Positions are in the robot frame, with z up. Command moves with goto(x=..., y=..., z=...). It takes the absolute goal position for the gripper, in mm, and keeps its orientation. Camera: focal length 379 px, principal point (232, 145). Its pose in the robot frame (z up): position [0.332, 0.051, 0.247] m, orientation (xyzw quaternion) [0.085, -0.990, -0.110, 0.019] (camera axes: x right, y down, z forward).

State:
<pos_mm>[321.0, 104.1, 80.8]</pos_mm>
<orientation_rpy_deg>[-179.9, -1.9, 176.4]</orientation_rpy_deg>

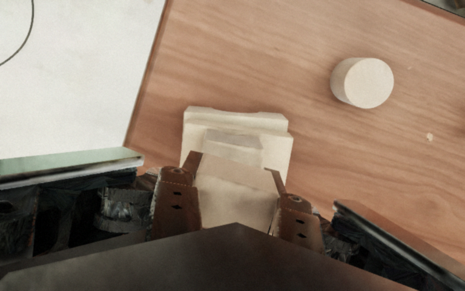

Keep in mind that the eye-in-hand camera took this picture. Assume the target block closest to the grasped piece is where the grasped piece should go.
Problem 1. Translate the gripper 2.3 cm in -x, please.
goto(x=298.0, y=104.1, z=80.8)
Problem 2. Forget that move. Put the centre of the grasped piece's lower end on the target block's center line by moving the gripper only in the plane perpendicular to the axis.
goto(x=320.8, y=102.5, z=80.8)
